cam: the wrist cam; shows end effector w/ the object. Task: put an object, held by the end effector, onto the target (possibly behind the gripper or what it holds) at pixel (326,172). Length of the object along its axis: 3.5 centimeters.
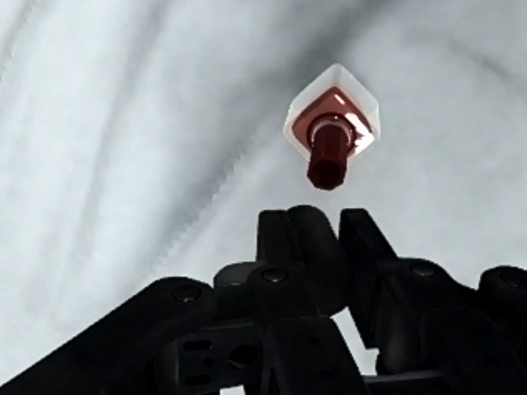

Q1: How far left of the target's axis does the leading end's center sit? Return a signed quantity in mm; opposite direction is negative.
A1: 4.5
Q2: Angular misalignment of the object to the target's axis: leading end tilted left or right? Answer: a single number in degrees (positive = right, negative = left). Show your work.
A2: Leading end at (301, 231)
30 mm back along its center line: (320, 280)
If it were straight, that would be at (289, 289)
The difference has a component of 28.6 px right
At about 4.01 px/mm, that's 28.6 / 4.01 = 7.1 mm
Its back end leans asin(7.1 / 30) = 14° that way, so its leading end points left
Answer: -14
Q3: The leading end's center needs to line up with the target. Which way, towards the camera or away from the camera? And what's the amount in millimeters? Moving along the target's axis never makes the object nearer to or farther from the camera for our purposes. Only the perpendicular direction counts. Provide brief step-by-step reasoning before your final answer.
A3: Leading end at (301, 231), target at (326, 172)
Gap along the axis ≈ 22.3 mm
Pushed straight on, it lands at (308, 196)
Its miss has a component of 26.5 px away from the camera
Scale that way ≈ 2.84 px/mm
Offset = 26.5 / 2.84 = 9.3 mm
Answer: 9.3 mm towards
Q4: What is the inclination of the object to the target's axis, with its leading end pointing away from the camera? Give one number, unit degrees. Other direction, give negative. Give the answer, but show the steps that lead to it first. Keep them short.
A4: Leading end at (301, 231)
30 mm back along its center line: (320, 280)
If it were straight, that would be at (289, 289)
The difference has a component of 11.6 px towards the camera
At about 3.3 px/mm, that's 11.6 / 3.3 = 3.5 mm
Its back end leans asin(3.5 / 30) = 7° that way, so its leading end points away from the camera
Answer: 7
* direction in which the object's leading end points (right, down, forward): [0.01, -0.25, 0.97]
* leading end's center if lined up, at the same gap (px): (321, 205)
